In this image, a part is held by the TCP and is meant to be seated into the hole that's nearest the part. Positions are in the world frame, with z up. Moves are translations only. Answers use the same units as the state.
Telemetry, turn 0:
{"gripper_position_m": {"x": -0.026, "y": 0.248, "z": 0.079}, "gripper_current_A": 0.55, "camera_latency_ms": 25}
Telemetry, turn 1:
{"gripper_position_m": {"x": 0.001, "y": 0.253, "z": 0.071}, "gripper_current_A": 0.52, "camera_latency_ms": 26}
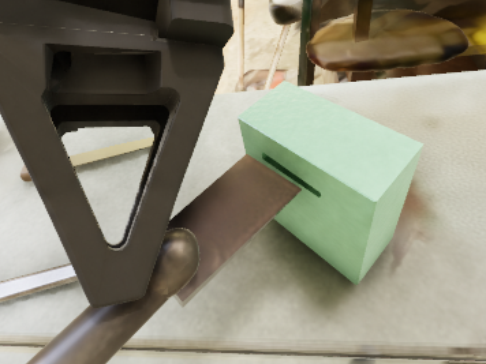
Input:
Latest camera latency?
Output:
26 ms
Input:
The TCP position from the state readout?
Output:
{"x": 0.001, "y": 0.253, "z": 0.071}
